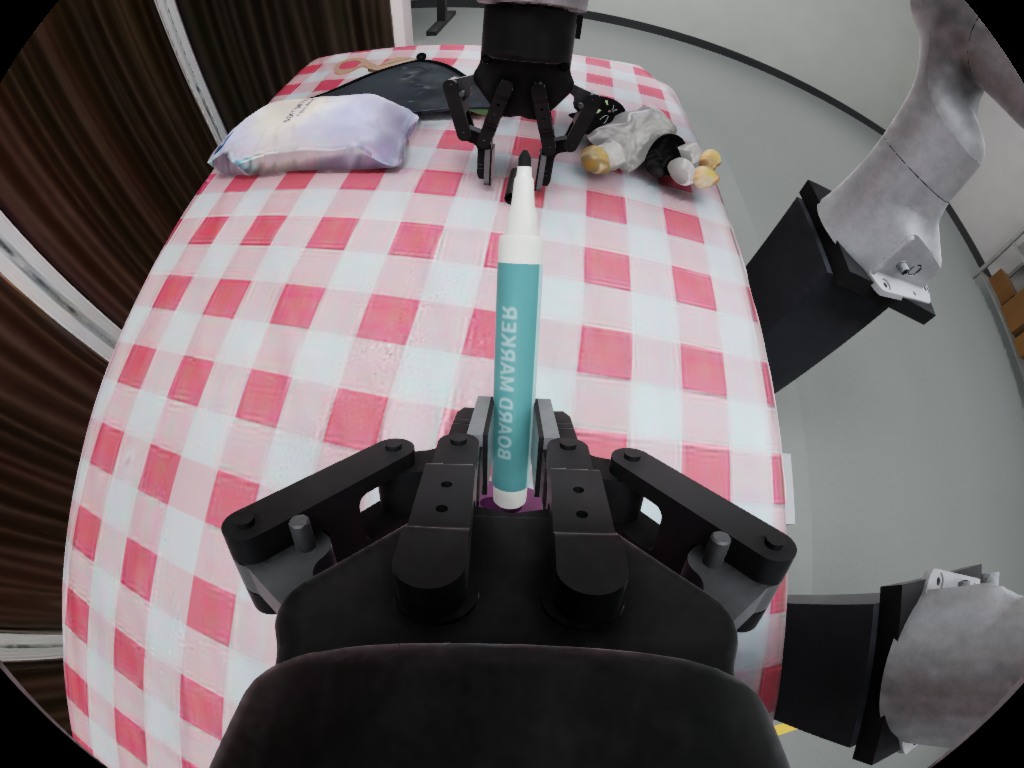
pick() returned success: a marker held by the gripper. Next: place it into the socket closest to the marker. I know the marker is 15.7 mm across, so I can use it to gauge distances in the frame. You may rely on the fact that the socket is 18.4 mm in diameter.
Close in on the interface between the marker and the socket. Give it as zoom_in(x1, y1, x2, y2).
zoom_in(390, 340, 590, 540)
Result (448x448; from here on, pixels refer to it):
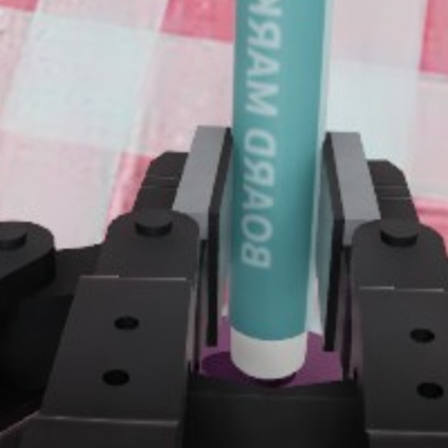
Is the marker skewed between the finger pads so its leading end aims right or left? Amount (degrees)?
0°
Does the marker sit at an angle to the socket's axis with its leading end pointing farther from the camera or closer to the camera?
Farther
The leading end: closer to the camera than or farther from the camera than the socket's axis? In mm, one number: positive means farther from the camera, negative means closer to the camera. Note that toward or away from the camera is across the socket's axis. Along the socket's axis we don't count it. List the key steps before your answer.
Leading end at (267, 360), socket at (248, 369)
Gap along the axis ≈ 3.4 mm
Pushed straight in, it lands at (265, 376)
Its miss has a component of 5.2 px closer to the camera
Scale that way ≈ 1.97 px/mm
Offset = 5.2 / 1.97 = 2.6 mm
So: -2.6
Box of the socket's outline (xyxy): [200, 351, 295, 388]
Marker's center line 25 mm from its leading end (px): (273, 245)
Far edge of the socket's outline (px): (250, 352)
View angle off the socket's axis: 68°
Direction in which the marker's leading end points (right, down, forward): [-0.04, 0.94, 0.33]
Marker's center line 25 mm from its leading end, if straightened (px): (284, 234)
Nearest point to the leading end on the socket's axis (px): (250, 352)
